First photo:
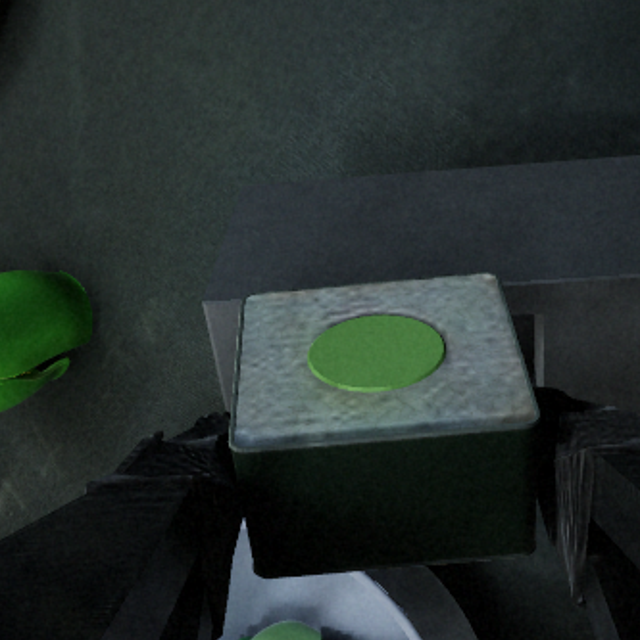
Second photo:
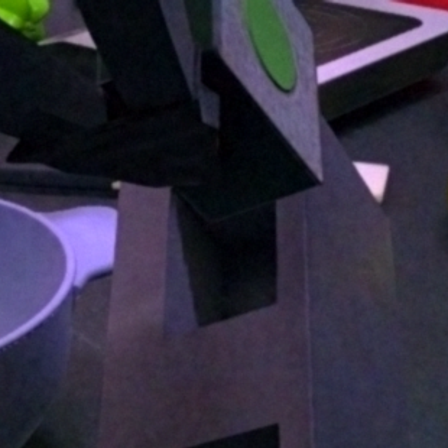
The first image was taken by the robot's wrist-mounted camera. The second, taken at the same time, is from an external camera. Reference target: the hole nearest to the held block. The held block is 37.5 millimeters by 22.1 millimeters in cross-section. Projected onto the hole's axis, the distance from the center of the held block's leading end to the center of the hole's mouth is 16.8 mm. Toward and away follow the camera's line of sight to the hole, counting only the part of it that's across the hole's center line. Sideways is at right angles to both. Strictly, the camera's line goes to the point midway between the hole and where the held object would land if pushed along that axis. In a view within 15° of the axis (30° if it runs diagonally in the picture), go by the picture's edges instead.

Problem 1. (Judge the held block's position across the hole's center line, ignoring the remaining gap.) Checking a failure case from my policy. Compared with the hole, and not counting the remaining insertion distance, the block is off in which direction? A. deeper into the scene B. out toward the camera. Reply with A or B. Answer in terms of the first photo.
B
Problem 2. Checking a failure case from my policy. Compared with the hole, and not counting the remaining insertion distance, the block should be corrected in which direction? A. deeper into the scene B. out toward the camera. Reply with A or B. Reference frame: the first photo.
A
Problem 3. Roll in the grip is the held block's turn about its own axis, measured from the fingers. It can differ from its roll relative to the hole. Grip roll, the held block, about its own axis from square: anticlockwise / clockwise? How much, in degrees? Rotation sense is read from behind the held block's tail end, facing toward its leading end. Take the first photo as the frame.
Anticlockwise, 3.1°
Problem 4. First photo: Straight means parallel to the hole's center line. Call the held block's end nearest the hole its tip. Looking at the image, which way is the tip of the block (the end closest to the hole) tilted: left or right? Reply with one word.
left
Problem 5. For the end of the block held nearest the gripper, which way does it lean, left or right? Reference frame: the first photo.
right
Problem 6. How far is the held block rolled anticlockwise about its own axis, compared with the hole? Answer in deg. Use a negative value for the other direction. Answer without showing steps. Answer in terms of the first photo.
-1.5
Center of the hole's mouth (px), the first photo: (427, 380)
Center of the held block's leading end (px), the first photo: (374, 344)
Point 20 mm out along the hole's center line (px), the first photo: (426, 449)
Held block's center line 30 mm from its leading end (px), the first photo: (386, 466)
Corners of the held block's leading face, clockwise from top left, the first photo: (241, 292), (497, 269), (496, 391), (261, 412)
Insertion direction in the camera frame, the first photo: [0.07, -0.62, 0.78]
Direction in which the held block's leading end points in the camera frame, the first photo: [-0.04, -0.63, 0.78]
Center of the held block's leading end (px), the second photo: (264, 127)
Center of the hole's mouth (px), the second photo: (219, 241)
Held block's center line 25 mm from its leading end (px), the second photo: (196, 41)
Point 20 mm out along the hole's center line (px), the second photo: (167, 176)
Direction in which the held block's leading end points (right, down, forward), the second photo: [0.55, 0.45, 0.71]
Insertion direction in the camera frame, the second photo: [0.53, 0.53, 0.66]
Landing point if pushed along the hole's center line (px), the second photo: (304, 184)
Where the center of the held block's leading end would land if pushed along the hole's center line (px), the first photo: (379, 290)
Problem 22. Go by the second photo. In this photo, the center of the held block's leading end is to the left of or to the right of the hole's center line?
Right
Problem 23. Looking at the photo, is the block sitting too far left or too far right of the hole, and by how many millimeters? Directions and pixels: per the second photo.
Too far right, 19.3 mm
